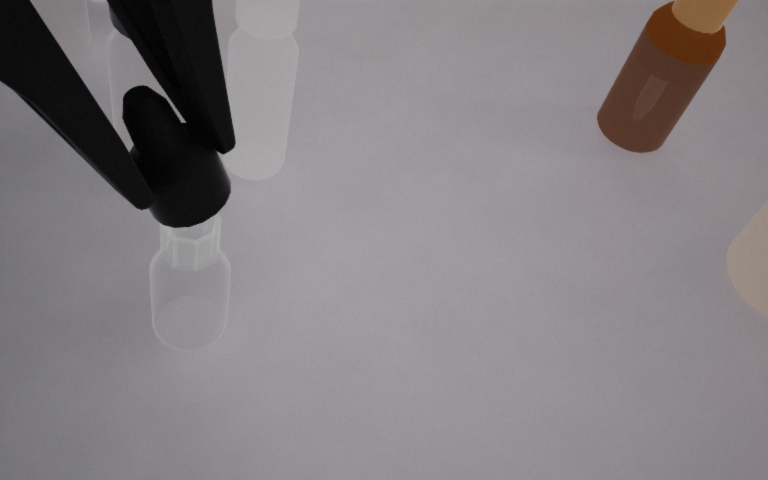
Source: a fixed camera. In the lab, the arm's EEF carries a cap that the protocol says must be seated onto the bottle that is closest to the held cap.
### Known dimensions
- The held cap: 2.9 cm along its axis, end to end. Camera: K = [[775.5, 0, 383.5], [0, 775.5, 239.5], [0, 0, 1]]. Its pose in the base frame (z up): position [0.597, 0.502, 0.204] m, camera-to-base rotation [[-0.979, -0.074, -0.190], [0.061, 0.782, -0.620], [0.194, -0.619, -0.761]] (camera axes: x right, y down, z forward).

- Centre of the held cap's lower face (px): (190, 195)
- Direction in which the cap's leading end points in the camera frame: [0.15, 0.62, 0.77]
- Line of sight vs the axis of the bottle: 40°
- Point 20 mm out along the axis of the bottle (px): (191, 160)
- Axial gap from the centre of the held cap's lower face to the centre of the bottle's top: 11 mm
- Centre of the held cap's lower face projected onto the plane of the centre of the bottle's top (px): (190, 228)
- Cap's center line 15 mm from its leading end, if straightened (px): (191, 146)
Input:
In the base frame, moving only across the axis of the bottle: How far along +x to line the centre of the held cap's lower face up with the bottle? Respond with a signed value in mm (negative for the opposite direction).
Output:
0
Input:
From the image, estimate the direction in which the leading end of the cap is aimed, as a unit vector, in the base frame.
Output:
[-0.34, 0.01, -0.94]
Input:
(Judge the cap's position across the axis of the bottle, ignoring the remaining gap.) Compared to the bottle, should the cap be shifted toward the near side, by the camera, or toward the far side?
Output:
Toward the far side, 2 mm.
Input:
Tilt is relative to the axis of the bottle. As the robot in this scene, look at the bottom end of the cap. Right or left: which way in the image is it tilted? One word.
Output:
right
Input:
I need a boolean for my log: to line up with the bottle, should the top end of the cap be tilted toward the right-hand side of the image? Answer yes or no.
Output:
yes
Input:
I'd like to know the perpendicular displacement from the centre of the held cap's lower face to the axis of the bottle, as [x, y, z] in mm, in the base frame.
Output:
[0.0, -2.3, 0.0]
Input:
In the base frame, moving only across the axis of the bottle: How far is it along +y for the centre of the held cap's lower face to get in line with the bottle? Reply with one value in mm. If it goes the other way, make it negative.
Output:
-2
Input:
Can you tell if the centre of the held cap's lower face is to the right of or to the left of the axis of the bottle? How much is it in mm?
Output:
0 mm
